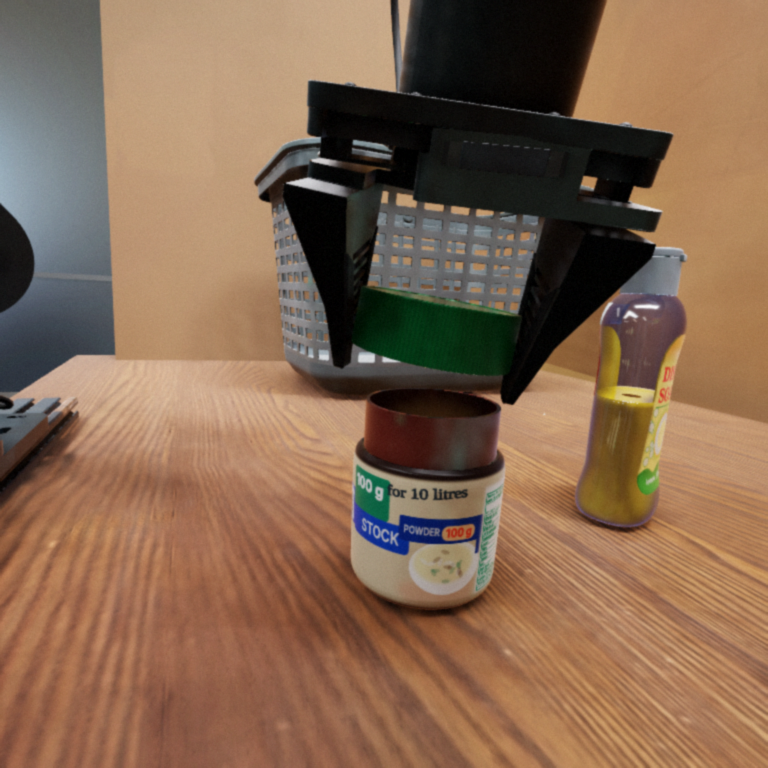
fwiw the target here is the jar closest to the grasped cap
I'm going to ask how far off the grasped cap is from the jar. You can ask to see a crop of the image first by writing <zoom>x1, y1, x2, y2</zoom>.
<zoom>260, 240, 540, 520</zoom>
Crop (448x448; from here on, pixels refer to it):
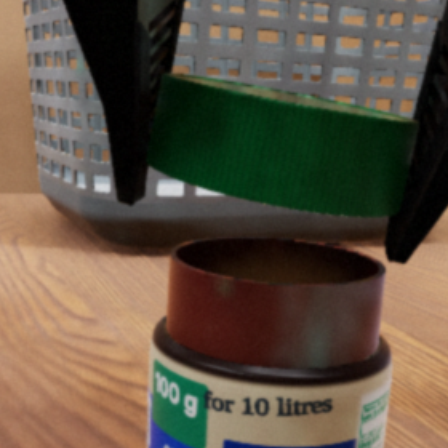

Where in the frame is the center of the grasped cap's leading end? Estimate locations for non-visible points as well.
(271, 182)

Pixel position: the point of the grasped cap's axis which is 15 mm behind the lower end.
(283, 126)

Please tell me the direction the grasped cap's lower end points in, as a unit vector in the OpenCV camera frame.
[-0.18, 0.96, 0.23]

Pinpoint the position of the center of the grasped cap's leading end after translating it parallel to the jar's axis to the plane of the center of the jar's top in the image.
(266, 260)

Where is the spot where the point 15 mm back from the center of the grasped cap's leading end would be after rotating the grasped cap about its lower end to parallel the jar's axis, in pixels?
(275, 125)

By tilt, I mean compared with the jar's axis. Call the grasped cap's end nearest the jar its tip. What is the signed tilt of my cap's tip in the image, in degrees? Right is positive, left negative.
-7.5°

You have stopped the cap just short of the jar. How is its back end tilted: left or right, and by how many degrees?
Right, 7.5°

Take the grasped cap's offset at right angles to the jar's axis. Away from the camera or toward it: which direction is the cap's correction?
Away from the camera.

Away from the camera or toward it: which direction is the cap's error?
Toward the camera.

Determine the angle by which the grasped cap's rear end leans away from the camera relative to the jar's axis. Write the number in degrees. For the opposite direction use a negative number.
-2.1

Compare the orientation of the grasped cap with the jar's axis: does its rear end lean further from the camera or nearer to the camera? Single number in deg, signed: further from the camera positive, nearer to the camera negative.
-2.1
